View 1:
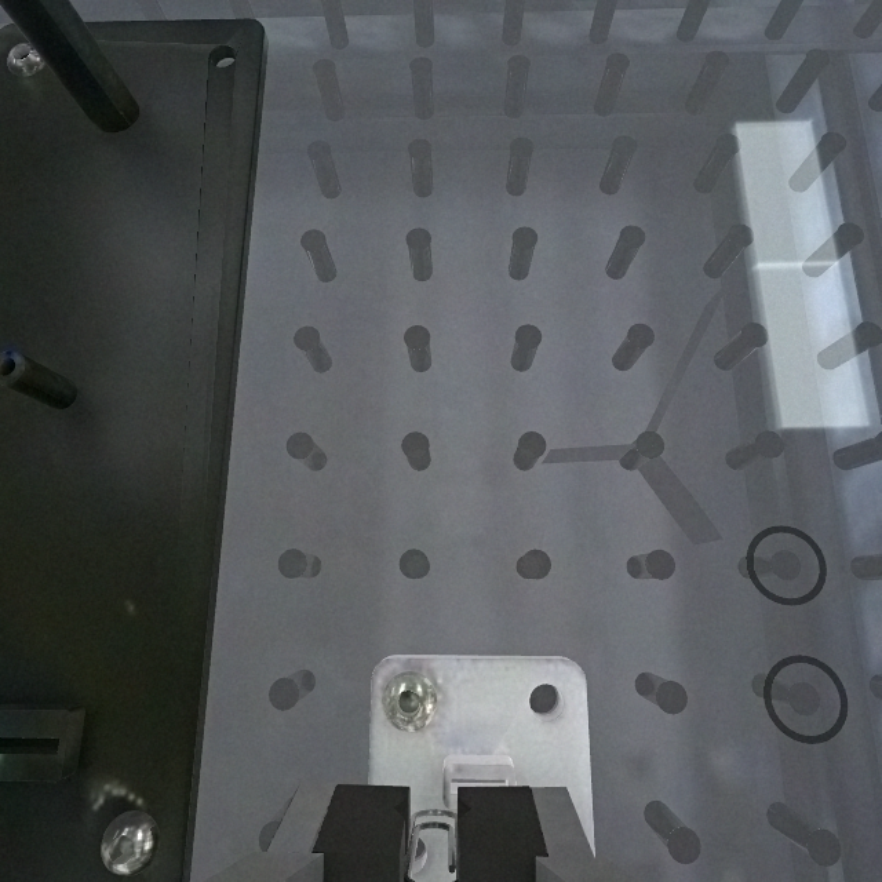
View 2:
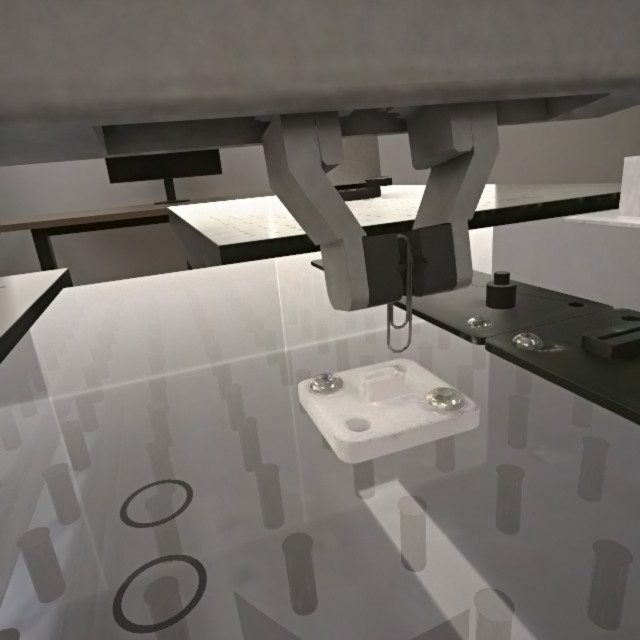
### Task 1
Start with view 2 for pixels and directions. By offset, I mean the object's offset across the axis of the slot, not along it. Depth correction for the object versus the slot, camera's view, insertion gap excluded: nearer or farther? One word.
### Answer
nearer

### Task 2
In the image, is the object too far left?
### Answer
No

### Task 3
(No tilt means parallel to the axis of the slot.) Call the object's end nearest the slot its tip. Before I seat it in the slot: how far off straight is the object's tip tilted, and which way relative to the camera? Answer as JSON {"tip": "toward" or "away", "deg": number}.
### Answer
{"tip": "away", "deg": 6}

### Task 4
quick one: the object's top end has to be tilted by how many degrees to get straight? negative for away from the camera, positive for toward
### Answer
-6°

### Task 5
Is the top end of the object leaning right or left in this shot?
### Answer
Right.

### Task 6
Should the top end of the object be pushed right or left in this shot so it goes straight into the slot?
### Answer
Left.

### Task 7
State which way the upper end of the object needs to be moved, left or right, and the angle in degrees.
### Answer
Left, 2 degrees
